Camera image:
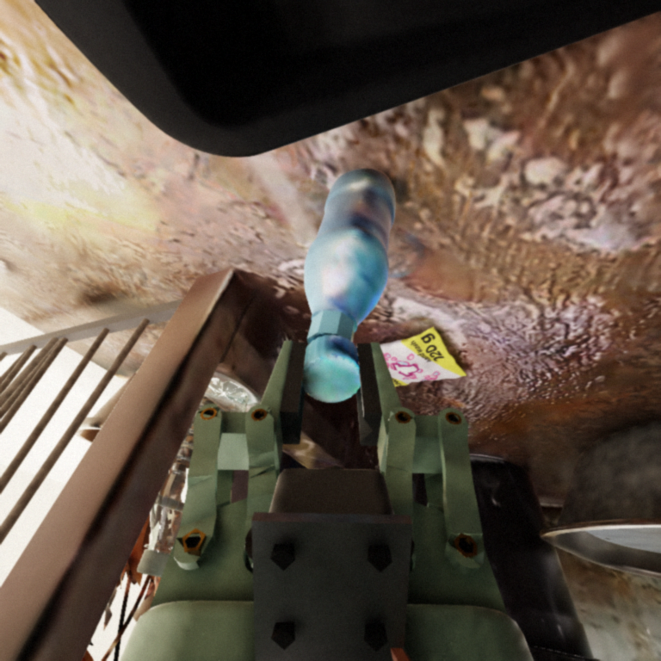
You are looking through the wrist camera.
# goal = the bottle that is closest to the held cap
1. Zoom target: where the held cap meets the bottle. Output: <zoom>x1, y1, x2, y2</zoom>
<zoom>280, 330, 380, 430</zoom>
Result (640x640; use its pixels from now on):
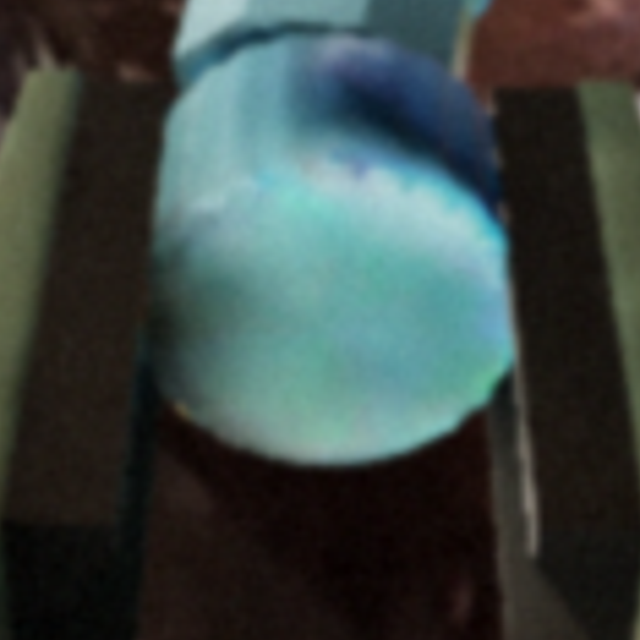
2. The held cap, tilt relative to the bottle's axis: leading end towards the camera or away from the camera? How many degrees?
23° away
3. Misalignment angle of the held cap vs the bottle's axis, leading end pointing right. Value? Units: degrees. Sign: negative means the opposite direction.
-6
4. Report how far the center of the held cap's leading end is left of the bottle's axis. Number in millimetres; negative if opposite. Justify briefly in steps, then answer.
Leading end at (329, 183), bottle at (313, 107)
Gap along the axis ≈ 7.6 mm
Pushed straight on, it lands at (344, 113)
Its miss has a component of 30.9 px right
Scale that way ≈ 11.16 px/mm
Offset = 30.9 / 11.16 = 2.8 mm
Final answer: -2.8
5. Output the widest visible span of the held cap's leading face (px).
364
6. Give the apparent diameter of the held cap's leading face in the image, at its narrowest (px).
297
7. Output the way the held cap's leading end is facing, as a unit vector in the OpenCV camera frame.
[0.01, -0.51, 0.86]
